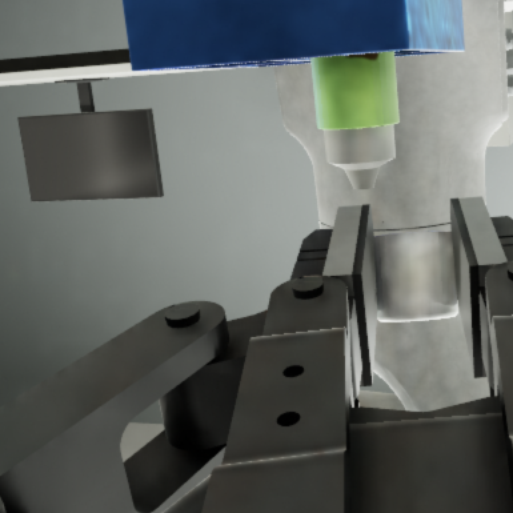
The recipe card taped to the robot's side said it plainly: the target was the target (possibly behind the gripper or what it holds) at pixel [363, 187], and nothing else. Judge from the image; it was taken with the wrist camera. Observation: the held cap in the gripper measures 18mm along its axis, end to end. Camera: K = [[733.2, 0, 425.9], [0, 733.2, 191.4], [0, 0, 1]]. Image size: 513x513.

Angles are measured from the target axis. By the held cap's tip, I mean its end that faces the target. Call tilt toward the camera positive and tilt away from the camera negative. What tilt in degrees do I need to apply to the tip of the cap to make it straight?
+16°
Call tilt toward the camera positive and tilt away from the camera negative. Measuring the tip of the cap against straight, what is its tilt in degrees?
-16°
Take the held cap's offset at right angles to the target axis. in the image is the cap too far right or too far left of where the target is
too far right
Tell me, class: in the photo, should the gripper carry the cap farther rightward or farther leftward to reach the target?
It should carry it farther leftward.
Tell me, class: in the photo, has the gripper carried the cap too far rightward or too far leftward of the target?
It has carried it too far rightward.
